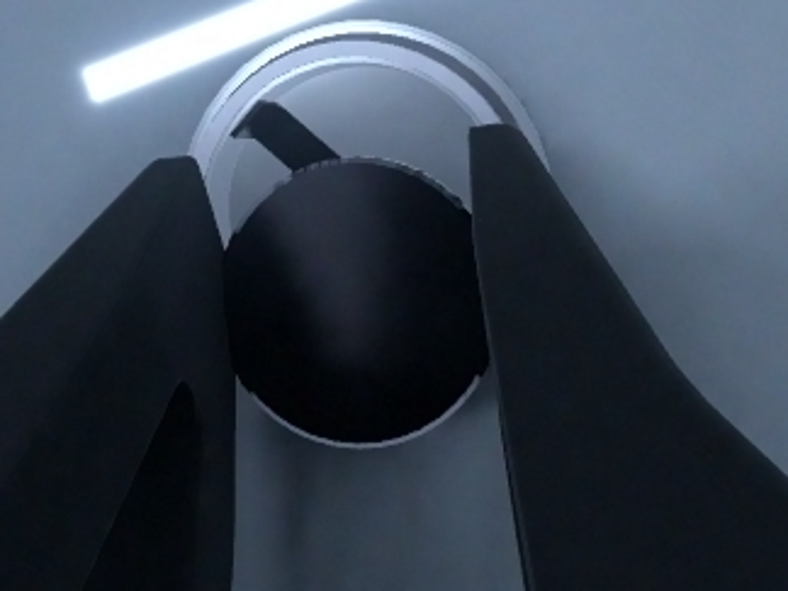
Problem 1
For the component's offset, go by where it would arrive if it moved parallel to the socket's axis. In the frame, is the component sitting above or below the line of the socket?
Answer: Below
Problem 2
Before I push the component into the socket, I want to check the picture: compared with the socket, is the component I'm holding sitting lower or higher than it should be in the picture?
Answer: lower
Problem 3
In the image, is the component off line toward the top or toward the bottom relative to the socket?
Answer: Toward the bottom
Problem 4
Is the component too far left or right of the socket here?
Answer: right
